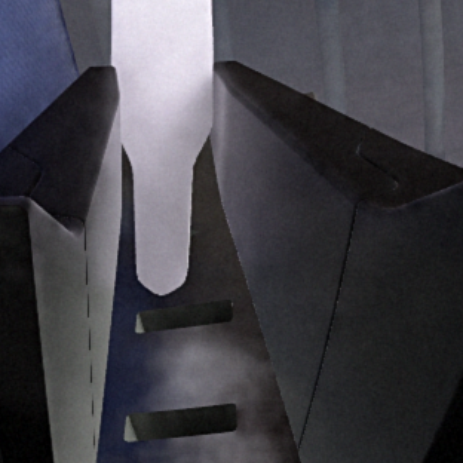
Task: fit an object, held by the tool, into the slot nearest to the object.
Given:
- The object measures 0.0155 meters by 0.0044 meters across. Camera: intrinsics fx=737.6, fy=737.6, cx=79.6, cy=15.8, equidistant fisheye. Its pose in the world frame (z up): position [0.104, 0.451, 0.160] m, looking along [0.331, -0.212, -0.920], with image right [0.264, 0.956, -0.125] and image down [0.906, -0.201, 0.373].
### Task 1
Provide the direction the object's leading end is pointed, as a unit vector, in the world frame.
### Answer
[0.95, -0.20, 0.23]
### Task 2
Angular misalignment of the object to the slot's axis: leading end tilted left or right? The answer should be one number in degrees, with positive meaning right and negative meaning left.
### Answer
-13.6
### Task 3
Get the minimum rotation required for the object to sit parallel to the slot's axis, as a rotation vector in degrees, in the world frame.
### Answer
[0, 14, 11]
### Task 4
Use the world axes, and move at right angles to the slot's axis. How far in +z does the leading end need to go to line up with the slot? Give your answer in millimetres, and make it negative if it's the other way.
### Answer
0
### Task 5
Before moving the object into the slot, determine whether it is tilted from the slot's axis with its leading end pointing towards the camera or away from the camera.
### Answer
Towards
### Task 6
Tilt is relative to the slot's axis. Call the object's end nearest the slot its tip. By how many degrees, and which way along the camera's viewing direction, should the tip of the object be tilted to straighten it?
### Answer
11.4° away from the camera
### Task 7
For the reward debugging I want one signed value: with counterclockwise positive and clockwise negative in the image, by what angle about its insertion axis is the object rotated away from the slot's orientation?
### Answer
-2.2°
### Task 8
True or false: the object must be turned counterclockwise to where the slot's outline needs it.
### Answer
True
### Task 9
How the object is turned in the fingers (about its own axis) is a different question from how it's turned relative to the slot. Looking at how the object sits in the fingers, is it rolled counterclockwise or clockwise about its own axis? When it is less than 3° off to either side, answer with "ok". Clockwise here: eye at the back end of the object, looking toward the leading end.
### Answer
Clockwise
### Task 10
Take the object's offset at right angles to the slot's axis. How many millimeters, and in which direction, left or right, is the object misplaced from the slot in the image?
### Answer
2 mm, left
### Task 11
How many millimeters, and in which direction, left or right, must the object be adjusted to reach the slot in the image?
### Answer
2 mm, right
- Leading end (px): [162, 290]
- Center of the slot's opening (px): [184, 316]
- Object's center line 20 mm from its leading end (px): [163, 178]
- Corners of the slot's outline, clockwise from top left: [137, 311], [231, 298], [233, 321], [135, 333]
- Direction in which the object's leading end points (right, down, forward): [0.03, 0.99, 0.14]
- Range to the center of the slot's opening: 12.8 cm
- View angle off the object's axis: 60.5°
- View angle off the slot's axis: 45.9°
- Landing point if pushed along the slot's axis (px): [170, 318]
